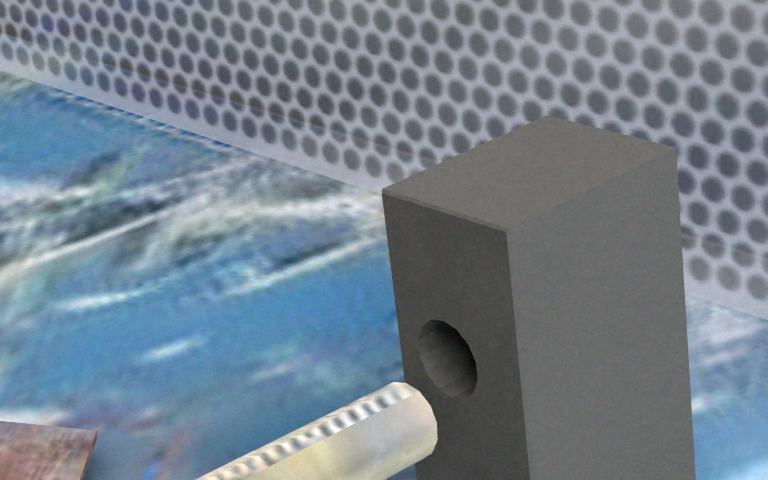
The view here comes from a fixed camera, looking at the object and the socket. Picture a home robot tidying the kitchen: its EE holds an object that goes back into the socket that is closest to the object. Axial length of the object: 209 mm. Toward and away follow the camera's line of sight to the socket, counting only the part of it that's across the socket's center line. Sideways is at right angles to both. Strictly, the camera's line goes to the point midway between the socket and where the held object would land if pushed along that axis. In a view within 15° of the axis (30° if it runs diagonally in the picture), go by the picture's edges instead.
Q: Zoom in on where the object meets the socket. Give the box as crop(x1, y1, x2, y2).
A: crop(230, 160, 550, 480)
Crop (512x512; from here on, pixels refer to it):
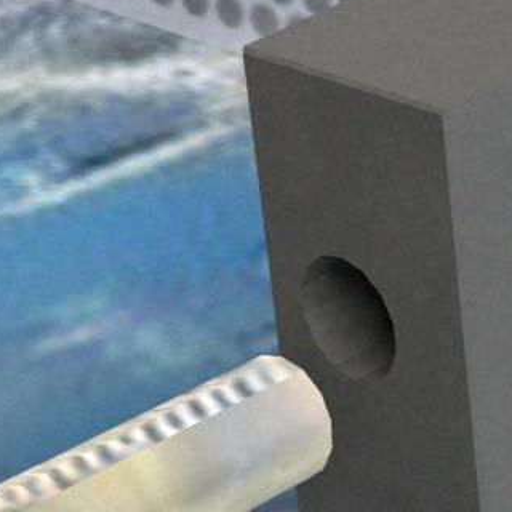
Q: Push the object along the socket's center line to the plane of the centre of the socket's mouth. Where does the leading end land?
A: [364, 373]
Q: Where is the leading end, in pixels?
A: [285, 416]
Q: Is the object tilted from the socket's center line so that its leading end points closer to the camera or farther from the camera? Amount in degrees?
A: 8.7° farther
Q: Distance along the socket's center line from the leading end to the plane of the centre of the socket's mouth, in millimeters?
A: 15.3 mm
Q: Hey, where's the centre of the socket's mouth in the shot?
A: [347, 319]
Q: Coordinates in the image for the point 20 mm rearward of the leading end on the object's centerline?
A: [187, 467]
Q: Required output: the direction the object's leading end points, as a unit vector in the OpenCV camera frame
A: [0.66, -0.27, 0.70]
